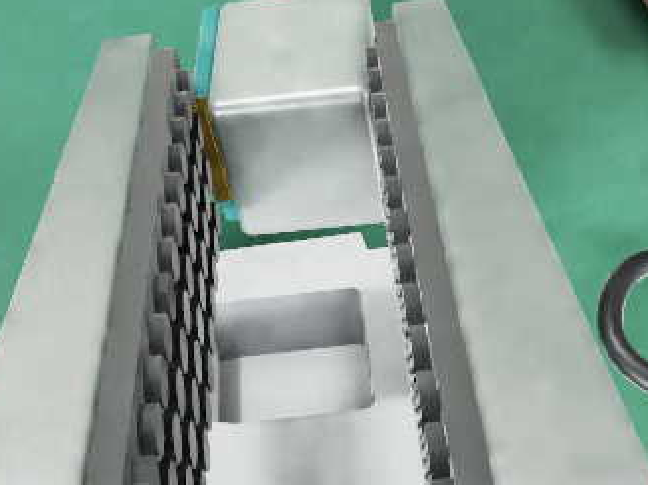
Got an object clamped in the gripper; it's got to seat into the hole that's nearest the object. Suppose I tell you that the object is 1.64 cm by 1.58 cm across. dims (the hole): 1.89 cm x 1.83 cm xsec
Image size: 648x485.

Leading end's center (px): (310, 174)
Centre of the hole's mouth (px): (286, 352)
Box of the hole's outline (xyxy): [205, 286, 375, 426]
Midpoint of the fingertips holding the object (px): (289, 138)
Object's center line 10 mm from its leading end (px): (293, 101)
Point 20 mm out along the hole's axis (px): (268, 227)
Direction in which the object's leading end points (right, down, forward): [0.15, 0.78, 0.60]
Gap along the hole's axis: 30.0 mm
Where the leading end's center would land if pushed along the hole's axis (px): (333, 373)
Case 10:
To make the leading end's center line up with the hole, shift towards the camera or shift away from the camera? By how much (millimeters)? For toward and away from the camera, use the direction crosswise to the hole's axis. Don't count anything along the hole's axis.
4.0 mm away
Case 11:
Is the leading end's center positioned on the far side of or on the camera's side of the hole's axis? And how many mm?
4.0 mm to the camera's side
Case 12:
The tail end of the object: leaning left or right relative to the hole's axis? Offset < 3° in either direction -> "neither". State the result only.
Left
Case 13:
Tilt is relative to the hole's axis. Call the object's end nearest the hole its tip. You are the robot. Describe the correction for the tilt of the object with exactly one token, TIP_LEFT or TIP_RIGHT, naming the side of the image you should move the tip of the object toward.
TIP_LEFT
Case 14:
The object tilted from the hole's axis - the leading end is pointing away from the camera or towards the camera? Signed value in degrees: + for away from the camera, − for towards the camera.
4
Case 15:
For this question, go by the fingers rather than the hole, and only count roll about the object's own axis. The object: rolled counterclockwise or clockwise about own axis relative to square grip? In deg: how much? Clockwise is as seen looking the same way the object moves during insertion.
5° clockwise
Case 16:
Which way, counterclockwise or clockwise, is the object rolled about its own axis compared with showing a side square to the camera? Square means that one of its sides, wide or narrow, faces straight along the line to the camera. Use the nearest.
Clockwise
